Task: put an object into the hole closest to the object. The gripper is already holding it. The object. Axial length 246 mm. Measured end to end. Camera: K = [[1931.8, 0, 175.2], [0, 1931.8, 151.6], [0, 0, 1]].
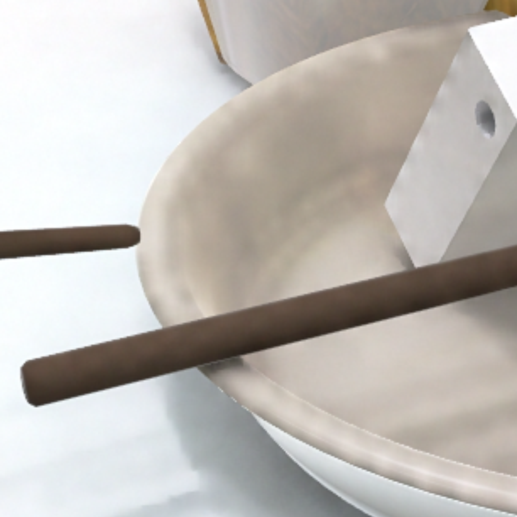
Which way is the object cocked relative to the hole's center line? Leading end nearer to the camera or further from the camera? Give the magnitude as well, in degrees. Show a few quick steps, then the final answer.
If it were straight, the object would be seen about 73° from end-on
It's seen about 67° from end-on
Its back end leans 73 - 67 = 6° nearer to the camera, so its leading end points further from the camera
=> Further, 6°
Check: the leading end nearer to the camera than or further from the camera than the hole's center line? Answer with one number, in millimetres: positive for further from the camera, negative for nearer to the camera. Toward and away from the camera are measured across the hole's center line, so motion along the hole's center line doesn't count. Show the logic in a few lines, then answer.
Leading end at (137, 235), hole at (485, 119)
Gap along the axis ≈ 67.1 mm
Pushed straight in, it lands at (484, 142)
Its miss has a component of 7.0 px further from the camera
Scale that way ≈ 2.62 px/mm
Offset = 7.0 / 2.62 = 2.7 mm
=> 2.7
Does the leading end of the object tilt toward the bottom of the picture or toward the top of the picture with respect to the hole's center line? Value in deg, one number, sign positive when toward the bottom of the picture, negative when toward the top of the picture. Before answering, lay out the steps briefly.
Leading end at (137, 235)
20 mm back along its center line: (24, 243)
If it were straight, that would be at (24, 265)
The difference has a component of 21.1 px toward the top of the picture
At about 6.1 px/mm, that's 21.1 / 6.1 = 3.5 mm
Its back end leans asin(3.5 / 20) = 10° that way, so its leading end points toward the bottom of the picture
=> 10
